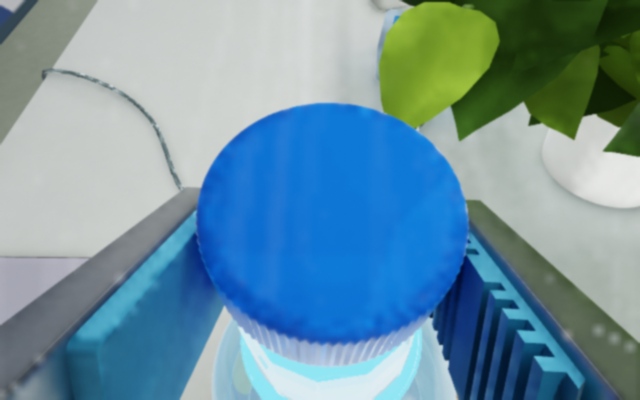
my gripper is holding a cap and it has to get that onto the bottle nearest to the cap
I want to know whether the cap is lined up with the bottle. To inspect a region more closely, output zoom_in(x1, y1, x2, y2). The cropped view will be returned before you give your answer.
zoom_in(180, 80, 500, 400)
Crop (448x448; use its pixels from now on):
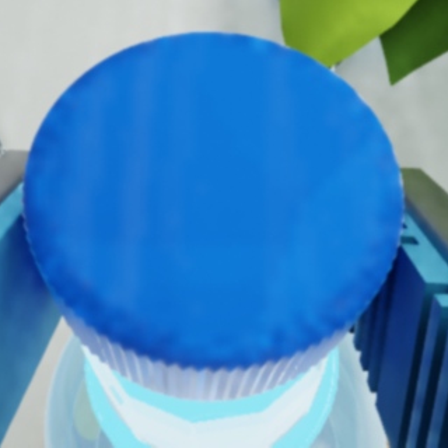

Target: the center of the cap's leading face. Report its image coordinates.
(207, 243)

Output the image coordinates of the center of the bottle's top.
(207, 295)

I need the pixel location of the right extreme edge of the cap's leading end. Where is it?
(355, 239)

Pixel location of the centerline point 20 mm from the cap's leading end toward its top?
(214, 168)

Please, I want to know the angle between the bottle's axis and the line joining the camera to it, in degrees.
25 degrees

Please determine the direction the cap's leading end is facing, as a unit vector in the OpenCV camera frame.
[-0.02, 0.51, 0.86]

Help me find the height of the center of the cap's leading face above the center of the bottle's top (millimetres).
6 mm

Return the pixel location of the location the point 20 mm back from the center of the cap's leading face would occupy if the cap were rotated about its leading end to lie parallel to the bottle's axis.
(202, 150)

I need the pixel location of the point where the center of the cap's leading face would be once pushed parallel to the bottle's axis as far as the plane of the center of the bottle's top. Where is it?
(208, 263)

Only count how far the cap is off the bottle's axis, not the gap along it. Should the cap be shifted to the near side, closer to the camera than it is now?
Yes

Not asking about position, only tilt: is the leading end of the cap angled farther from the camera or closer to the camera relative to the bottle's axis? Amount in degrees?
farther, 7 degrees

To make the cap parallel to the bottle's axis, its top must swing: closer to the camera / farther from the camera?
farther

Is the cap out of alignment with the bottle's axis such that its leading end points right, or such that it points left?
left

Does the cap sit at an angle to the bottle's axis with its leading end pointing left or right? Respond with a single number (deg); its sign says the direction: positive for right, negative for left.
-3

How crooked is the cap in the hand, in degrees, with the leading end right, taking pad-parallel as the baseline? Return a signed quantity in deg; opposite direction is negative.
-1
